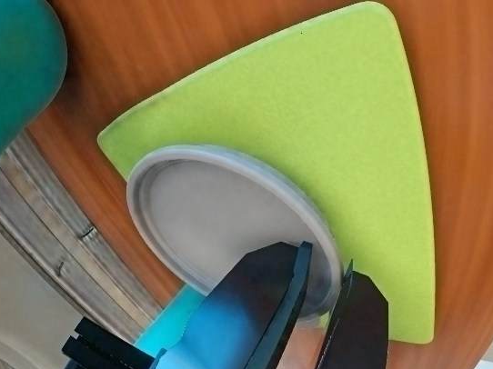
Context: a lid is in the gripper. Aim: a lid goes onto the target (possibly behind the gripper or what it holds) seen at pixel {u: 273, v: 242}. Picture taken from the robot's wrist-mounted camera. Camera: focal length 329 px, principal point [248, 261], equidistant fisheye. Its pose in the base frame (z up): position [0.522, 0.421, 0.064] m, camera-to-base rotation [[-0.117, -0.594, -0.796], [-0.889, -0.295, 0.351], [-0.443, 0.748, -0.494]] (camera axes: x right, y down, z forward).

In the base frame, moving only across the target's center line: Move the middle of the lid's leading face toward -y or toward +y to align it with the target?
-y

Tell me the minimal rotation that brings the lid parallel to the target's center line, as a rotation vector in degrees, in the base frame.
[0, -1, 0]

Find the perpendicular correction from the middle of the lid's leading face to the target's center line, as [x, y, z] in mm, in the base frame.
[-9.7, -7.3, 0.0]

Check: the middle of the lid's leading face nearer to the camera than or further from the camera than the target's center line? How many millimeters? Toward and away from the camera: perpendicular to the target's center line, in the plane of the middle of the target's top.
5.7 mm nearer

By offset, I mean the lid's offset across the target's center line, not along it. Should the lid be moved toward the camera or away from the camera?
away from the camera

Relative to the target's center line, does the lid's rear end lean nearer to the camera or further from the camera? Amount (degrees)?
1° nearer

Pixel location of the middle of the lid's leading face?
[234, 236]

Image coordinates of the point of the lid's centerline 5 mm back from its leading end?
[225, 249]

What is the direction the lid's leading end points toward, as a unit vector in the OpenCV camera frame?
[0.44, -0.74, 0.51]

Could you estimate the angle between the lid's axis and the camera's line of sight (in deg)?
57

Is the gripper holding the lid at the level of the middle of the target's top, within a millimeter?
No

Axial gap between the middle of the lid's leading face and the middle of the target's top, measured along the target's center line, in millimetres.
9.1 mm

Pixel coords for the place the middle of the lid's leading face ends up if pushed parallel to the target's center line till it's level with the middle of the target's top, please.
[248, 214]
